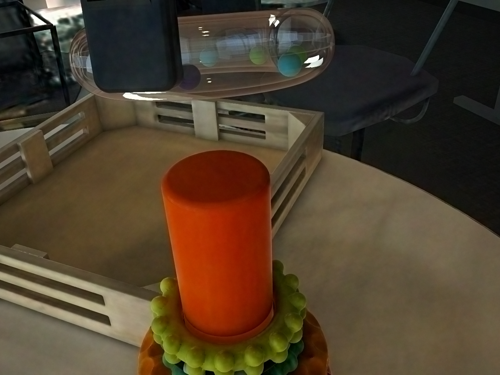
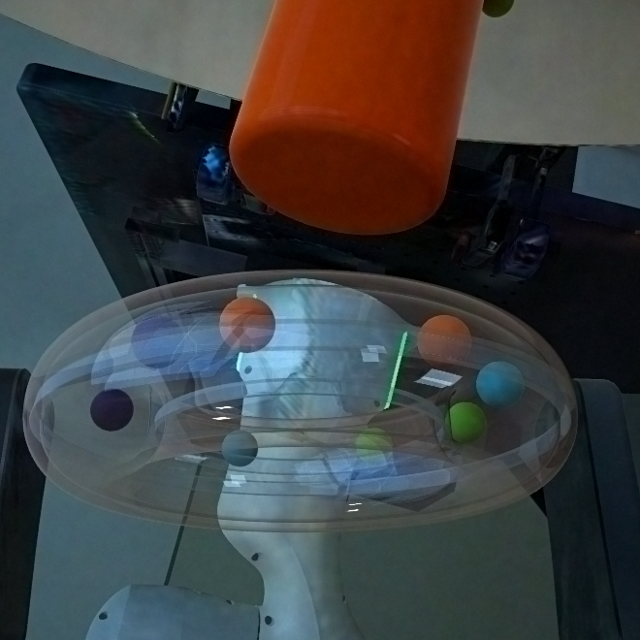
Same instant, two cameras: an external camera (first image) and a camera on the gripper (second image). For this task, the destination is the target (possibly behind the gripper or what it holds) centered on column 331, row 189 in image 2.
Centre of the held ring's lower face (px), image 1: (207, 84)
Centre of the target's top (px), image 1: (215, 173)
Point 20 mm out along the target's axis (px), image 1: (210, 123)
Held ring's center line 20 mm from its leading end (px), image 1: (201, 20)
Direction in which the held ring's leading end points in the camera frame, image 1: [0.07, 0.94, 0.32]
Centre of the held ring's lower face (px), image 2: (299, 365)
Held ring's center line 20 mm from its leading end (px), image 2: (299, 487)
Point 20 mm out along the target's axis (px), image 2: (305, 289)
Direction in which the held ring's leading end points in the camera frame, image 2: [0.00, -0.90, 0.43]
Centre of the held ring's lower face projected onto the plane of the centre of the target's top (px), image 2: (344, 190)
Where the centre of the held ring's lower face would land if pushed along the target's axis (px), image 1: (215, 169)
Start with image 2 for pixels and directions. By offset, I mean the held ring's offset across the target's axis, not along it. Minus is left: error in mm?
2.3 mm
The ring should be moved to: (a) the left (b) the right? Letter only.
a
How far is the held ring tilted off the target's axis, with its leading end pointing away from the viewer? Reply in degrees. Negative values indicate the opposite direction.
6
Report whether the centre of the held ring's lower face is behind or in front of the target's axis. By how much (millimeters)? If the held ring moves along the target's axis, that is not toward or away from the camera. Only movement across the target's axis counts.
In front, 0.5 mm
